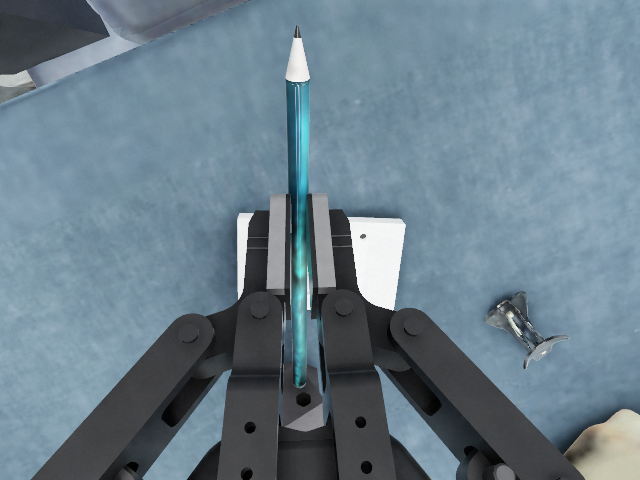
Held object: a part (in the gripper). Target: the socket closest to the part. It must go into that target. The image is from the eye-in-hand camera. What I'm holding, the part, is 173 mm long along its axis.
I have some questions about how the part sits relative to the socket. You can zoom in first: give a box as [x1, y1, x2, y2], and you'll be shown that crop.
[250, 320, 350, 420]
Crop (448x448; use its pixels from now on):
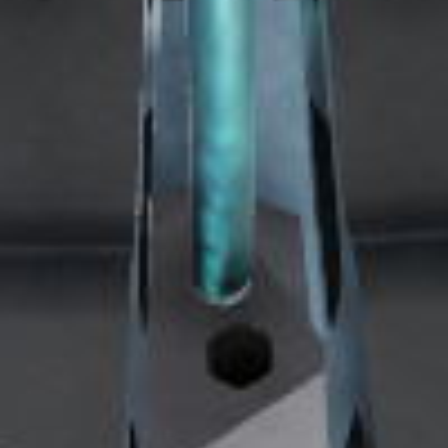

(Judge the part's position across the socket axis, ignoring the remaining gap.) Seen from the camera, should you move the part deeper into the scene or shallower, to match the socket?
Shallower

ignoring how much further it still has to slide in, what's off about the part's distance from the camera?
it's too far
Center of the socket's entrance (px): [239, 355]
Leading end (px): [221, 283]
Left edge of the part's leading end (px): [193, 284]
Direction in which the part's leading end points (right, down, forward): [-0.03, 0.76, 0.65]
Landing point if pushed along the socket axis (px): [221, 298]
